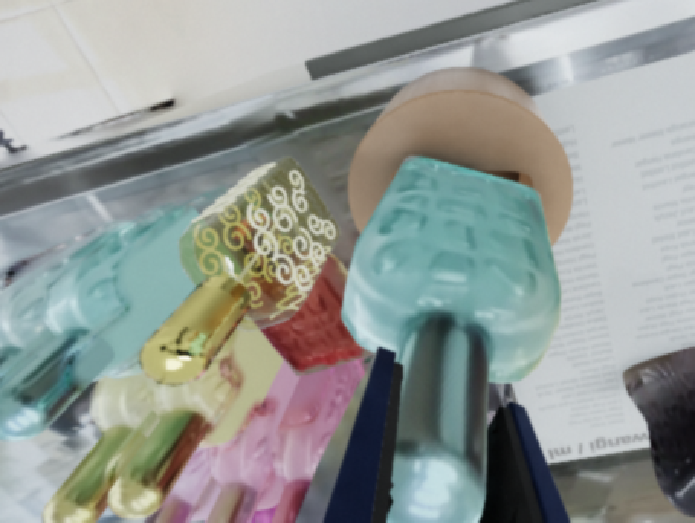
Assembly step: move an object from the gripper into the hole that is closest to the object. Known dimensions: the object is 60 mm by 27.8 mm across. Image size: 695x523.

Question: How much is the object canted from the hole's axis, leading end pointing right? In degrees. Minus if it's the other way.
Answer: 4

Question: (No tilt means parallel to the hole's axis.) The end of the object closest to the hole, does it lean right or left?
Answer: It leans right.

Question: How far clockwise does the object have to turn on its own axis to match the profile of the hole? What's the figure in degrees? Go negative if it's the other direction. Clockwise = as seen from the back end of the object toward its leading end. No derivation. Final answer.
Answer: -14

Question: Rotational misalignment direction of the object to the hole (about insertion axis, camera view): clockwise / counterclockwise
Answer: clockwise

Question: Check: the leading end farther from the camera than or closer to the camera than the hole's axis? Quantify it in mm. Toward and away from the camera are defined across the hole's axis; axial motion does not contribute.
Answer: Closer, 5.1 mm

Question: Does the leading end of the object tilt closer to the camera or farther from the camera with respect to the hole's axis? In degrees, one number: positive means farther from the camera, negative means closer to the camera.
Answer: 1

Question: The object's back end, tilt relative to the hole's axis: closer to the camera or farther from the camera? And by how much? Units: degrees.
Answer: Closer, 1°

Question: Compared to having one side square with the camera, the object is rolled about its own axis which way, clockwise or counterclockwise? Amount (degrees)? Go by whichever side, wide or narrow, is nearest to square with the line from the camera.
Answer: Clockwise, 8°

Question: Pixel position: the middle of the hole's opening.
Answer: [461, 200]

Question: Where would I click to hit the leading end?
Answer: [467, 197]

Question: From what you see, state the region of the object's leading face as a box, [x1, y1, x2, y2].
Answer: [393, 150, 543, 240]

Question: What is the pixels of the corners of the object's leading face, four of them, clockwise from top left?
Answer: [406, 150], [543, 188], [522, 240], [393, 205]

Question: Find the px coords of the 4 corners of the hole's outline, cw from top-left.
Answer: [389, 167], [534, 171], [527, 231], [392, 228]

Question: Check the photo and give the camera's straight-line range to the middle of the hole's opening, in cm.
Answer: 17.2 cm

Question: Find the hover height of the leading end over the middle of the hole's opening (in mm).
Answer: 5.6 mm

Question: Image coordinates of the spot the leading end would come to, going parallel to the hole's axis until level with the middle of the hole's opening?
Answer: [467, 191]
